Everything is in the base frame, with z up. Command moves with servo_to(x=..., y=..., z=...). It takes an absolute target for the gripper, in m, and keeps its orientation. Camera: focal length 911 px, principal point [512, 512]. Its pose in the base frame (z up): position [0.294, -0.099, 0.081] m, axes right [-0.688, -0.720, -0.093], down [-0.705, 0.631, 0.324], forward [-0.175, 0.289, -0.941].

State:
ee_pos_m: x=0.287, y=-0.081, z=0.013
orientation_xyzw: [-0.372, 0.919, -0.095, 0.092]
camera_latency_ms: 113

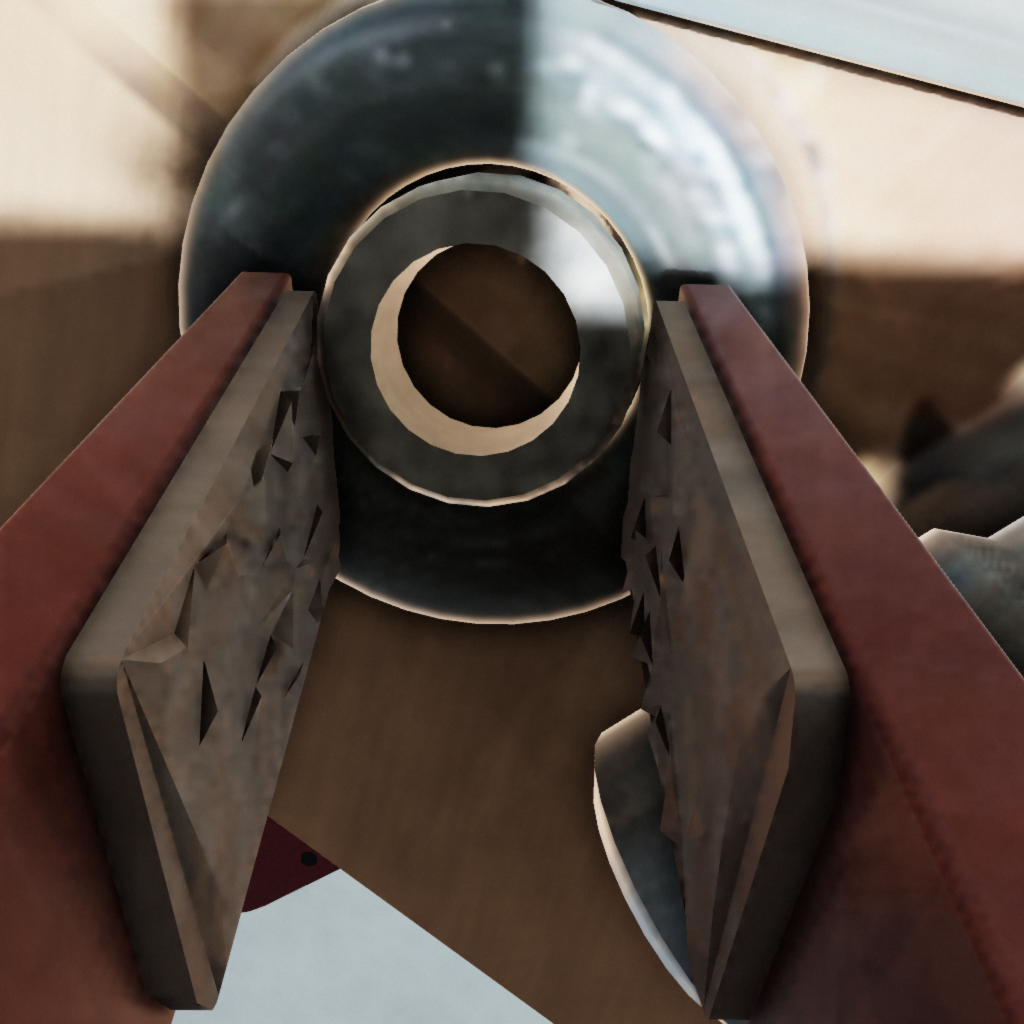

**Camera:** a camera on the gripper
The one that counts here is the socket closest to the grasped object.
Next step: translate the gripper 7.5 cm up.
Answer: servo_to(x=0.287, y=-0.081, z=0.088)

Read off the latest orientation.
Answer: [-0.372, 0.919, -0.095, 0.092]

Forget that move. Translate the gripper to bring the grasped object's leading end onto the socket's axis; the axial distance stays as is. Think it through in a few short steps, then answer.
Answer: Now at x=0.287, y=-0.081, z=0.013
Move by x=0.000, y=0.002, z=0.000
x: 0.287 + 0.000 = 0.287
y: -0.081 + 0.002 = -0.079
z: 0.013 + 0.000 = 0.013
So: servo_to(x=0.287, y=-0.079, z=0.013)
